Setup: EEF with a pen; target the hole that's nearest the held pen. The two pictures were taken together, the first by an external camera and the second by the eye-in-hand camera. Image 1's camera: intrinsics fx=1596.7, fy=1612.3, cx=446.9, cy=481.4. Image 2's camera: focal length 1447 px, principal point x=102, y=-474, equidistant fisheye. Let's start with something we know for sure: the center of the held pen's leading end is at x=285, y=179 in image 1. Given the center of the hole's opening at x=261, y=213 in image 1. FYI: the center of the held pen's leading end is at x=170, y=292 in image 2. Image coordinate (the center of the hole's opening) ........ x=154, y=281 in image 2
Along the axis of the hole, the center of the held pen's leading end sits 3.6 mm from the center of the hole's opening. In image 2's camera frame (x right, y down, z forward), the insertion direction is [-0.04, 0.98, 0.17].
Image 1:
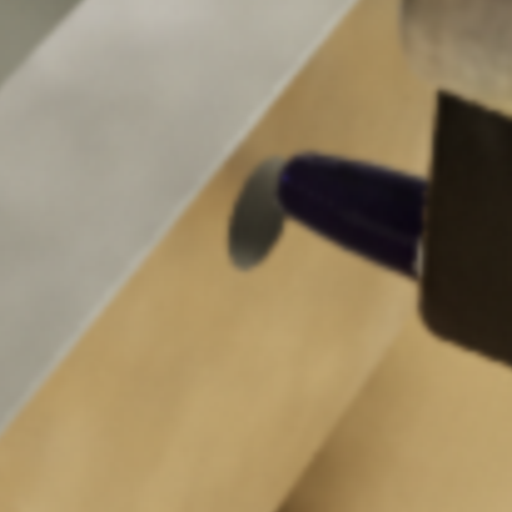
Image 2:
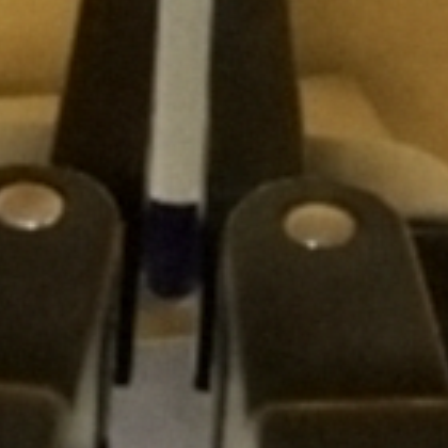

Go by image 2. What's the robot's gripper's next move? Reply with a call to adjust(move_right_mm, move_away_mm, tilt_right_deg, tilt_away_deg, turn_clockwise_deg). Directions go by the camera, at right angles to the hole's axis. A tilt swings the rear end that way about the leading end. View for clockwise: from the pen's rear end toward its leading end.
adjust(-1.8, 6.0, 1, 0, 0)
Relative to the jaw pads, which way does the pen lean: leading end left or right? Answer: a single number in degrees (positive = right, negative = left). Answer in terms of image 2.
-0.4
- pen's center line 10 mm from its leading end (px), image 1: x=387, y=217
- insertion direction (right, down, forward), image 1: [-0.88, -0.38, 0.29]
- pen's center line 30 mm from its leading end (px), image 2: x=186, y=50
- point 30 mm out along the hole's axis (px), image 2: x=170, y=50
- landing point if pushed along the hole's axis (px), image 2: x=168, y=317
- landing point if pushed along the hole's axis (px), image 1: x=249, y=165
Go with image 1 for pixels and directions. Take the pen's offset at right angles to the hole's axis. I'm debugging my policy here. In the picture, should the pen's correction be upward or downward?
Downward
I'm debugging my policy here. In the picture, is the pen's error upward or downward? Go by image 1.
Upward
